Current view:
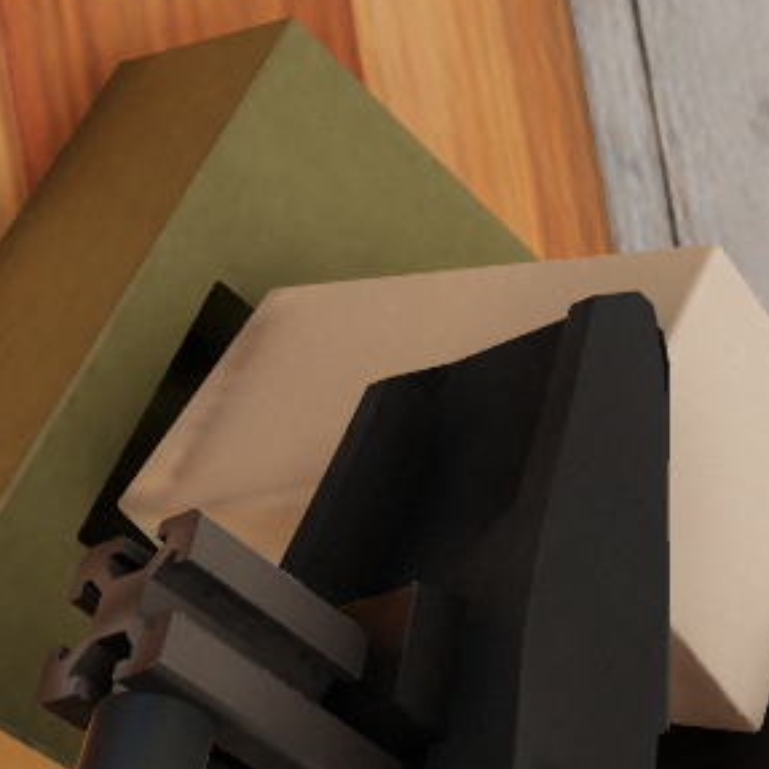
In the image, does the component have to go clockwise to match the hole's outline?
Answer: No.

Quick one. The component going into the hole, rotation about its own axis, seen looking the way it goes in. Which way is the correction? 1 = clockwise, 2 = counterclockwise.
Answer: 2

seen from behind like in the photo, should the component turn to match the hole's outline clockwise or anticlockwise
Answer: anticlockwise
